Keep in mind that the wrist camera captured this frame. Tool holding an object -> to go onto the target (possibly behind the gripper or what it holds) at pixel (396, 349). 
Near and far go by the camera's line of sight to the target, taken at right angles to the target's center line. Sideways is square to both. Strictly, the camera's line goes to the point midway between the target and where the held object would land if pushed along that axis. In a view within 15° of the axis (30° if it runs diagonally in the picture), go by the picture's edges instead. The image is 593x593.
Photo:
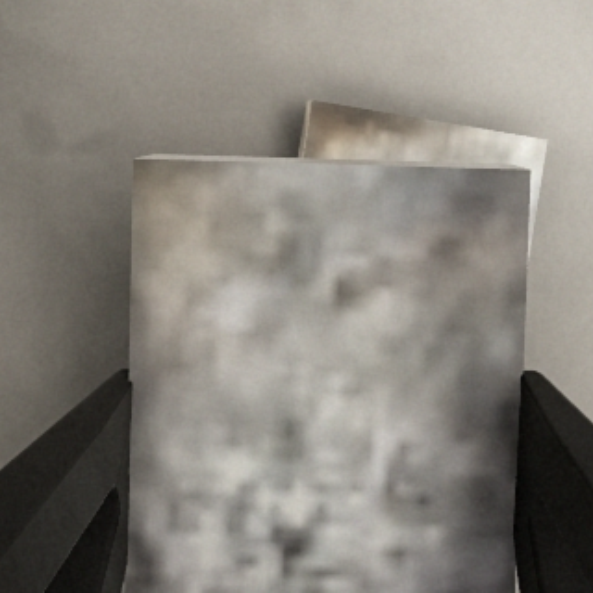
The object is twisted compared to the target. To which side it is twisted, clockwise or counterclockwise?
Counterclockwise
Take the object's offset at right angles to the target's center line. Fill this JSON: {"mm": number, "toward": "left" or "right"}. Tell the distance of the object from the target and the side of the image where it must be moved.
{"mm": 14.4, "toward": "right"}
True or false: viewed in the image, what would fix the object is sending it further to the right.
True
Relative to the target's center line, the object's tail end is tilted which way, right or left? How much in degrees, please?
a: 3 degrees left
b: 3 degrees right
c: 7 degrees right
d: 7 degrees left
d
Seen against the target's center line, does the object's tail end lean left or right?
left
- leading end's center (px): (326, 414)
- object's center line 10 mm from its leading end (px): (325, 442)
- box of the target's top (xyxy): [235, 97, 549, 588]
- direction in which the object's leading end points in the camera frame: [-0.02, -0.04, 1.00]
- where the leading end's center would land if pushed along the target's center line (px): (309, 368)
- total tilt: 8 degrees
